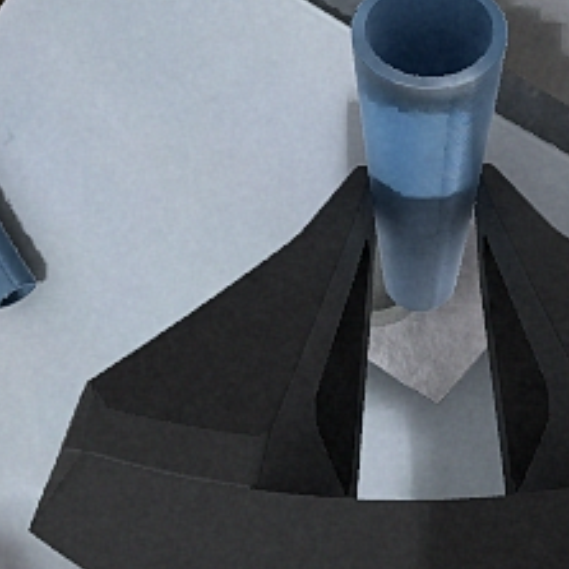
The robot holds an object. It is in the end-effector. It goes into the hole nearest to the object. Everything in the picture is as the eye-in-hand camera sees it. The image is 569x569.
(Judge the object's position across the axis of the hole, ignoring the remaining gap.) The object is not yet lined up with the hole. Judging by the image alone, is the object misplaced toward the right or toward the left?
Toward the right
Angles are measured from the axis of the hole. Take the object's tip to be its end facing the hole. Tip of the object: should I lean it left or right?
Left.
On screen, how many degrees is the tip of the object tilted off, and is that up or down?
27°, down
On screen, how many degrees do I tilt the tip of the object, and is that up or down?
27°, up
